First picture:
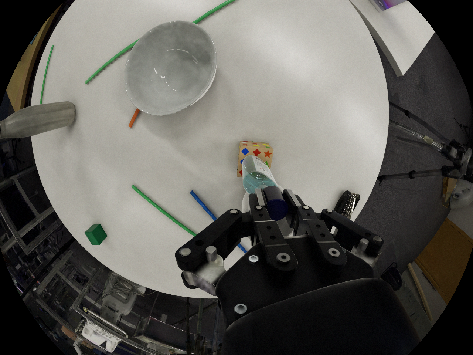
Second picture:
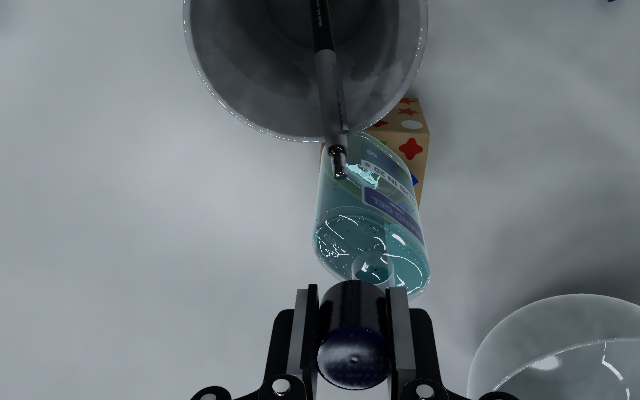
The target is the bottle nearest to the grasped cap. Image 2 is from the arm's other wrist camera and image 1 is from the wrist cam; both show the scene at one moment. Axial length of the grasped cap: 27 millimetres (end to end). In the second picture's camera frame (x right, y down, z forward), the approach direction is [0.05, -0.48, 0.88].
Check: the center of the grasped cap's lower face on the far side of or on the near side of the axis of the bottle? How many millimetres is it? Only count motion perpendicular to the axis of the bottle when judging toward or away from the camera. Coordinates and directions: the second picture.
far side, 3 mm
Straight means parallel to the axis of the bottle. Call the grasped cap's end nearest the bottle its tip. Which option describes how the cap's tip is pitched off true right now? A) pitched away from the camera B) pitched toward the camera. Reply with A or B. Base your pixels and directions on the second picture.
A
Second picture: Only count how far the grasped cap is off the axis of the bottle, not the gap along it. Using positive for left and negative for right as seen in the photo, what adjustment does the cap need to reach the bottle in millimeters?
-6 mm
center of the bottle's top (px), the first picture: (262, 190)
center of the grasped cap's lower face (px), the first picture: (271, 195)
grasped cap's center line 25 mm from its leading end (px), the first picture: (275, 210)
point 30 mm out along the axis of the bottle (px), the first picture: (265, 204)
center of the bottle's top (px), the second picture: (372, 268)
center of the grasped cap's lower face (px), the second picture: (354, 308)
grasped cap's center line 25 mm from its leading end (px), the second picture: (354, 357)
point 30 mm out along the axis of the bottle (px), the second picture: (374, 322)
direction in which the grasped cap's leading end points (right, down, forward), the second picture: [0.07, -0.41, 0.91]
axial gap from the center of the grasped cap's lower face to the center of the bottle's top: 19 mm
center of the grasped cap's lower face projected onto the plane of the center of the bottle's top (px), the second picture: (354, 275)
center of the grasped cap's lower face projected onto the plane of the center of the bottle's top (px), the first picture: (268, 188)
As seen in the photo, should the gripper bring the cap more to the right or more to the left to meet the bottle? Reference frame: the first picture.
It should bring it more to the left.
